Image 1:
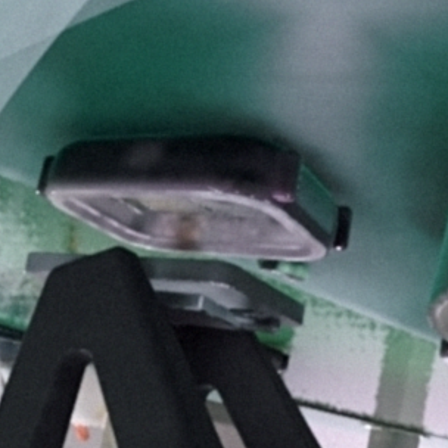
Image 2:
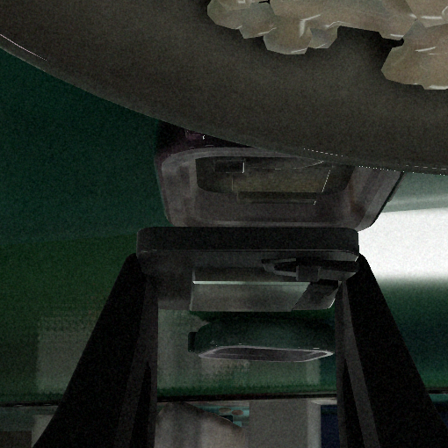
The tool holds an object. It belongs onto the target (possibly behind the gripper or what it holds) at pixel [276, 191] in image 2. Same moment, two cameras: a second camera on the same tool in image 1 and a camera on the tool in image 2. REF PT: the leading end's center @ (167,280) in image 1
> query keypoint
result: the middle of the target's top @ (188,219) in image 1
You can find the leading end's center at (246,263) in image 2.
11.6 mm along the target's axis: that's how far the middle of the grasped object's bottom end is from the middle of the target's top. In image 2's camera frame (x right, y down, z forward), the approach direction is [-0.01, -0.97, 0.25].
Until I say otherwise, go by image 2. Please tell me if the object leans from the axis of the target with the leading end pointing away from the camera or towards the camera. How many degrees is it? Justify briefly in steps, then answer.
If it were straight, the object would be seen about 77° from end-on
It's seen about 76° from end-on
Its back end leans 77 - 76 = 1° towards the camera, so its leading end points away from the camera
So: away, 1°
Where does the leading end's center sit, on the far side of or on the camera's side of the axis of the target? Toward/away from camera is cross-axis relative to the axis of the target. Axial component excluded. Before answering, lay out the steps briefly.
Image 2: leading end at (246,263), target at (276,191)
Image 1: leading end at (167,280), target at (188,219)
Let g be the gap along the axis, d the offset away from image 2's camera, and s the offset to the right in image 2
s ≈ -4.5 mm
In image 2 it looks 10.6 mm out along the axis: 0.95 g + 0.3 d + 0.01 s = 10.6
In image 1 it looks -1.3 mm across the axis (right is positive): -0.81 d + 0.59 s = -1.3
Solving: g = 11.7 mm, d = -1.7 mm
So: camera's side
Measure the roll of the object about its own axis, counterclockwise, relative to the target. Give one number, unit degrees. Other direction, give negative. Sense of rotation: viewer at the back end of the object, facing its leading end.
1
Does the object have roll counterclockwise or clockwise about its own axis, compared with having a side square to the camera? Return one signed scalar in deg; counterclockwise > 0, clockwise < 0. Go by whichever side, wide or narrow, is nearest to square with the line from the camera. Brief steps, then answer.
Across its leading end, its midline runs from (147,262) to (343,263)
Square to the camera, that would run from (147,263) to (343,262)
So it's rolled about 1° clockwise
So: -1
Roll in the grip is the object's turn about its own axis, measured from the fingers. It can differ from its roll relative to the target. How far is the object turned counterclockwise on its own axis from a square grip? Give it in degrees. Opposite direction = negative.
-1
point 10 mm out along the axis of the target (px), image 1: (176,277)
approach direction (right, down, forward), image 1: [0.21, -0.96, 0.17]
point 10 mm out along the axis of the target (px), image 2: (276,255)
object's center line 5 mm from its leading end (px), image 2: (246,296)
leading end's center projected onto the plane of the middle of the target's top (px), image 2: (246,188)
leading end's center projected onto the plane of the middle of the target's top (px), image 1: (181,211)
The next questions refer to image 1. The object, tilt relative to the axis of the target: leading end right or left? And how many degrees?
left, 1°
